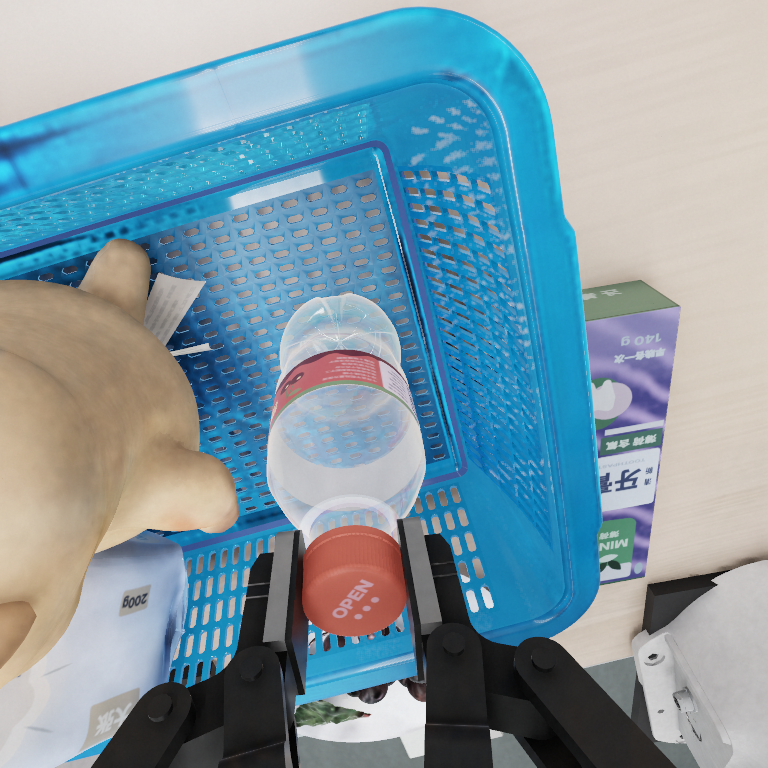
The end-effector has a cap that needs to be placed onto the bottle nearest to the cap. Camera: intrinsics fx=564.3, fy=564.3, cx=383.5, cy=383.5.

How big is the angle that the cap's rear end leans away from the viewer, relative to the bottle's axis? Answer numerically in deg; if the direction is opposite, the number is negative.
1
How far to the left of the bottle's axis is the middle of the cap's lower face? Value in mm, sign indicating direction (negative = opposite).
0
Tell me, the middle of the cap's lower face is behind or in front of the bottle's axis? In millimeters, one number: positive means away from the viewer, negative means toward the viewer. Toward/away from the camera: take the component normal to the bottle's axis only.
0
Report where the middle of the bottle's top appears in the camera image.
(350, 538)
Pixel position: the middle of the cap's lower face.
(353, 561)
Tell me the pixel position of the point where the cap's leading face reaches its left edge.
(302, 565)
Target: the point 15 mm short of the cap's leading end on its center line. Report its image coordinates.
(355, 605)
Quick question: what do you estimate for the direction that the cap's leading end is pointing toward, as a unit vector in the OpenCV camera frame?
[-0.08, -0.49, 0.87]
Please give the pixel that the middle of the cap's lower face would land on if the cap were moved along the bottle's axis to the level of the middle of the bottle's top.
(351, 538)
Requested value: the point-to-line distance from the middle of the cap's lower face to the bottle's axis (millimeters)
0 mm
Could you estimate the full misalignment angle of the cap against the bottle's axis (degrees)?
1°
